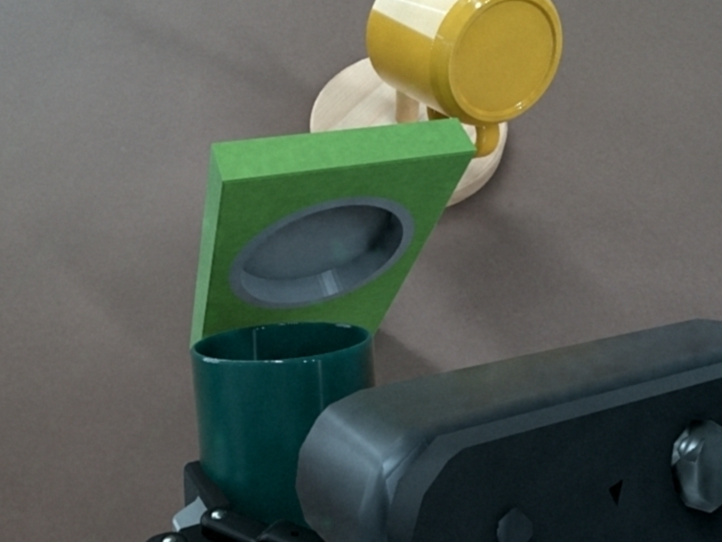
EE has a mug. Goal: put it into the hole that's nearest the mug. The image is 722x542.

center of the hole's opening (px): [323, 257]
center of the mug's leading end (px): [281, 339]
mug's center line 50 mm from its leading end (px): [291, 466]
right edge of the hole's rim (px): [403, 230]
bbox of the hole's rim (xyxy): [241, 205, 403, 302]
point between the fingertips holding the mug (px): [270, 454]
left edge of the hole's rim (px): [242, 285]
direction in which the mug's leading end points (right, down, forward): [-0.08, -1.00, 0.03]
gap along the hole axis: 37 mm
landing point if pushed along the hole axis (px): [257, 260]

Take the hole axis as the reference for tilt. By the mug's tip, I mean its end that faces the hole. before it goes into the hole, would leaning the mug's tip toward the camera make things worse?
yes

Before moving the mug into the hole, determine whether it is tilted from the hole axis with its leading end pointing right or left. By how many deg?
right, 14.5°

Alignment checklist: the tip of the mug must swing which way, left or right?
left

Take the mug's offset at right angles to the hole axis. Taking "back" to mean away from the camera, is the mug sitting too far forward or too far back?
too far forward

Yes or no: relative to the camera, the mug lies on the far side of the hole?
No
